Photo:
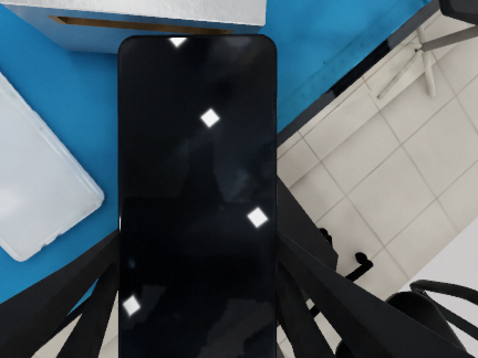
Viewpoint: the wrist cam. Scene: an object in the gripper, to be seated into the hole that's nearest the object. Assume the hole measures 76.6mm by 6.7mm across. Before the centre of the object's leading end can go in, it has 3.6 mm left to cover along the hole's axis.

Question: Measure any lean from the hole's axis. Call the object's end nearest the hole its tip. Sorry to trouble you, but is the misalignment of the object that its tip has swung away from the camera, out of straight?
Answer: Yes

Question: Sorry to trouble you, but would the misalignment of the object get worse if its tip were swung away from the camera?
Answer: Yes

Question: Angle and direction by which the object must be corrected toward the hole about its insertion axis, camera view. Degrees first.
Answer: 8° clockwise
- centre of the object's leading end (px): [198, 35]
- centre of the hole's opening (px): [146, 26]
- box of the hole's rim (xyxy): [58, 16, 227, 36]
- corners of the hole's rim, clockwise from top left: [58, 16], [227, 29], [223, 36], [66, 24]
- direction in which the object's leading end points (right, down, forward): [0.01, -1.00, -0.01]
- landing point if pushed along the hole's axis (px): [198, 28]
